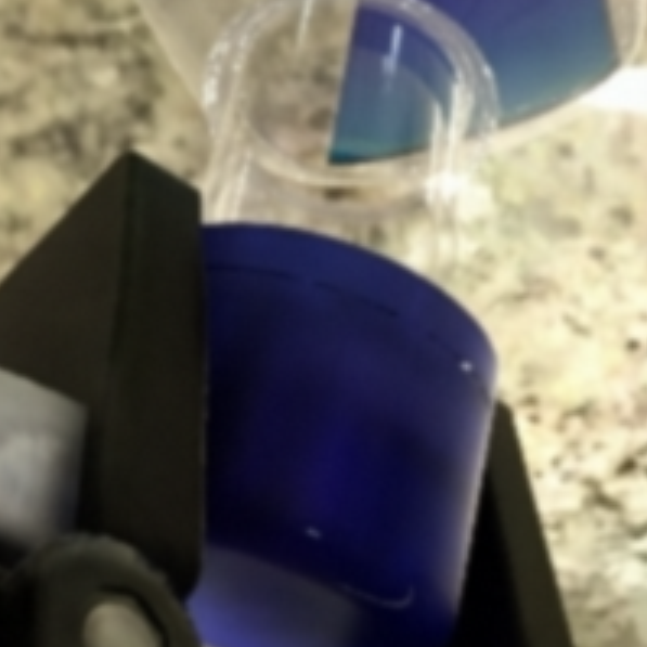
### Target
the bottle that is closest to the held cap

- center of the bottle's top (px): (324, 239)
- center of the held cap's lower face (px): (311, 328)
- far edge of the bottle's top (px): (307, 333)
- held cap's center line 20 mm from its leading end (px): (242, 579)
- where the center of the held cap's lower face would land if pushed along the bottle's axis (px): (331, 210)
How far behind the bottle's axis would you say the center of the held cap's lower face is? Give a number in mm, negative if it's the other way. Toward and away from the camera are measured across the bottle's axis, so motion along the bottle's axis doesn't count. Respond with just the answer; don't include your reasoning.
-4
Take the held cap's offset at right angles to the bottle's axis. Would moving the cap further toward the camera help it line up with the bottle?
No
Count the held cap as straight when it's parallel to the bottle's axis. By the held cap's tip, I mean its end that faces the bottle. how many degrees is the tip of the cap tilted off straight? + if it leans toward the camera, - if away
+17°
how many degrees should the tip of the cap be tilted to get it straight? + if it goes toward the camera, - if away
-17°
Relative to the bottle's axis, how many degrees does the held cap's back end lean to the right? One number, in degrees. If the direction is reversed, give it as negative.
-5
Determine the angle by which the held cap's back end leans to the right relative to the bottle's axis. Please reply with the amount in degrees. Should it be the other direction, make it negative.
-5
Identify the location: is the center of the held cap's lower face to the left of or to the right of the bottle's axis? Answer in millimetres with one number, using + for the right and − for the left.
0
